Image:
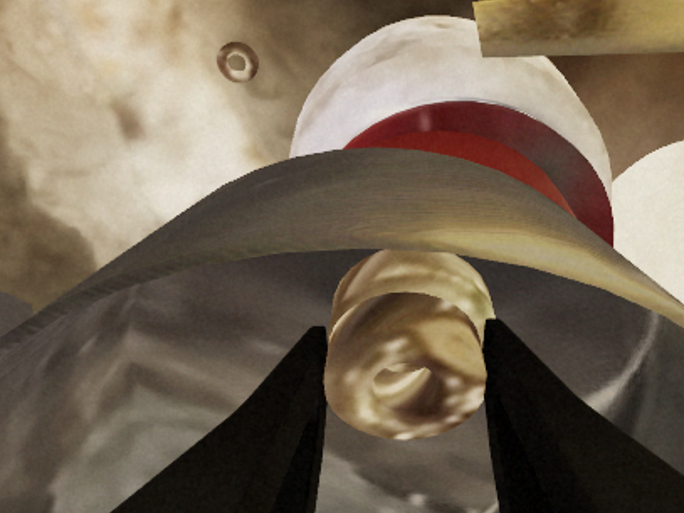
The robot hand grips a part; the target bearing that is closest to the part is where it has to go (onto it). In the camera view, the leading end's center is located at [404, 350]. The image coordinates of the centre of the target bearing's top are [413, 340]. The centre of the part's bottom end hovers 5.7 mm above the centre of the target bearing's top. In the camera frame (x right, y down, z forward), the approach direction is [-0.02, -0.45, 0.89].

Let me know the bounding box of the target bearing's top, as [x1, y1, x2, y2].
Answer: [328, 270, 497, 400]

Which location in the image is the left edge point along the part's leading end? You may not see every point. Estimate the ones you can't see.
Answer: [329, 353]

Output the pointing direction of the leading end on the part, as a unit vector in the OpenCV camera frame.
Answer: [-0.01, -0.49, 0.87]

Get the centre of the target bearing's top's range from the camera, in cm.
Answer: 12.8 cm

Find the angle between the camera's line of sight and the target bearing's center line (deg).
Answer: 43

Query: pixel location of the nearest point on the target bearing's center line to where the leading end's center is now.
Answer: [414, 358]

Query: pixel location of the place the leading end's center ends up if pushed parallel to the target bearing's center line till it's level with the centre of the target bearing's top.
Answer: [404, 333]

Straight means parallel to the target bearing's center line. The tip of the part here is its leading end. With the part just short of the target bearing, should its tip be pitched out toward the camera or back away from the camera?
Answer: Back away from the camera

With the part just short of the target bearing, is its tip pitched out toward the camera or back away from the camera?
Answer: Out toward the camera

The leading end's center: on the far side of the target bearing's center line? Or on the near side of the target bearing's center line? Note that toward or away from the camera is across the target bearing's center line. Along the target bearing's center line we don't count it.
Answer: near side

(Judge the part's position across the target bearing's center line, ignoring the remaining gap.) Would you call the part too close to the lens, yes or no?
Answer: Yes

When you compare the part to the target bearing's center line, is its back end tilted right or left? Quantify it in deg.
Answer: 1° left

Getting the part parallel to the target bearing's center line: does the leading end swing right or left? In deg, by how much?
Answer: 1° left
